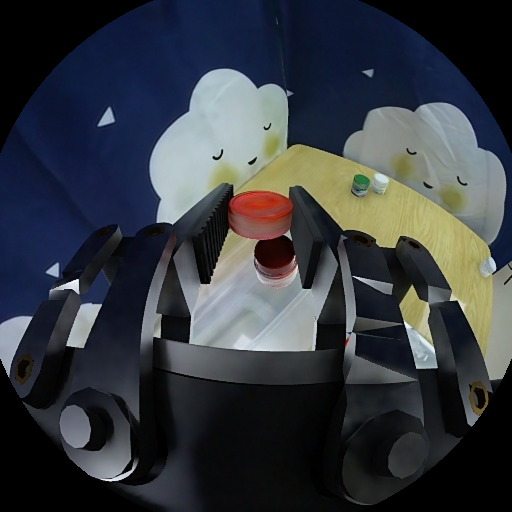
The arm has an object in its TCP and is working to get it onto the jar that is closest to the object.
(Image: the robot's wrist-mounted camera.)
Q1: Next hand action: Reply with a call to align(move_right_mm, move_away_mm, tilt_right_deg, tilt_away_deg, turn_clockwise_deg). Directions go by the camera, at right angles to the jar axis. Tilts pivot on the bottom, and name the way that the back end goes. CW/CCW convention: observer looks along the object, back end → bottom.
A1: align(6.3, -0.3, -10, -17, 0)
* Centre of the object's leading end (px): (259, 221)
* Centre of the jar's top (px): (274, 250)
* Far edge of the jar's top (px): (272, 233)
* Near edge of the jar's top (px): (277, 268)
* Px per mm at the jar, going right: 1.5
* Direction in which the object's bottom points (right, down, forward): [-0.01, 0.74, 0.67]
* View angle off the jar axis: 32 degrees
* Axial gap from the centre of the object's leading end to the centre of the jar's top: 31.1 mm
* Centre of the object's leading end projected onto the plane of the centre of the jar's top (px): (265, 251)
